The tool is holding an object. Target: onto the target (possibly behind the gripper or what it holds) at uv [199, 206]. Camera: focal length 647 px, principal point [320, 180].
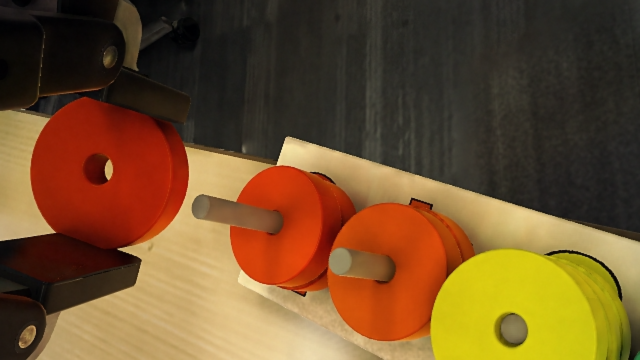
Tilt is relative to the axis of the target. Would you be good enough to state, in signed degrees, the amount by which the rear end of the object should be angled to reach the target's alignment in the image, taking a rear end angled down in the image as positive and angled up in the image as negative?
-6°
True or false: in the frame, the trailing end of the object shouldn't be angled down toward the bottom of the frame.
True
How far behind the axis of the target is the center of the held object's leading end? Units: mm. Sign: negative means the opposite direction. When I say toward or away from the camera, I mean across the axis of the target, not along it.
9
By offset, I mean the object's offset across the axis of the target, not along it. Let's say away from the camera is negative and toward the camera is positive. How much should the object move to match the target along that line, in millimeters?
+9 mm
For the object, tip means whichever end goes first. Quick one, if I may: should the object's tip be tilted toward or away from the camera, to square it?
Toward
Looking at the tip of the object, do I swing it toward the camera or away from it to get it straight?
Toward
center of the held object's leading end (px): [120, 173]
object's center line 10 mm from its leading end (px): [99, 172]
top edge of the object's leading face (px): [134, 100]
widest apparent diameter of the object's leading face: 147 px
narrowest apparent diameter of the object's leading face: 135 px
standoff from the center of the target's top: 20 mm
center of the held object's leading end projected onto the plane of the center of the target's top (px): [181, 187]
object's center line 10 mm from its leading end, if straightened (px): [86, 165]
